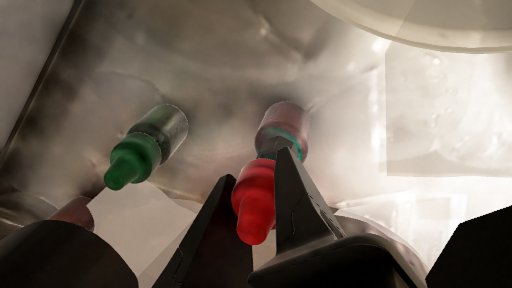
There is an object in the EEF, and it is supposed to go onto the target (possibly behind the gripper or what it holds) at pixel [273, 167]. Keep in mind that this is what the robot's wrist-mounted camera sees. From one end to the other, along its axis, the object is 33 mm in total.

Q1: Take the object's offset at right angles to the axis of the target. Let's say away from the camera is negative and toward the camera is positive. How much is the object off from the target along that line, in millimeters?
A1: +2.0 mm
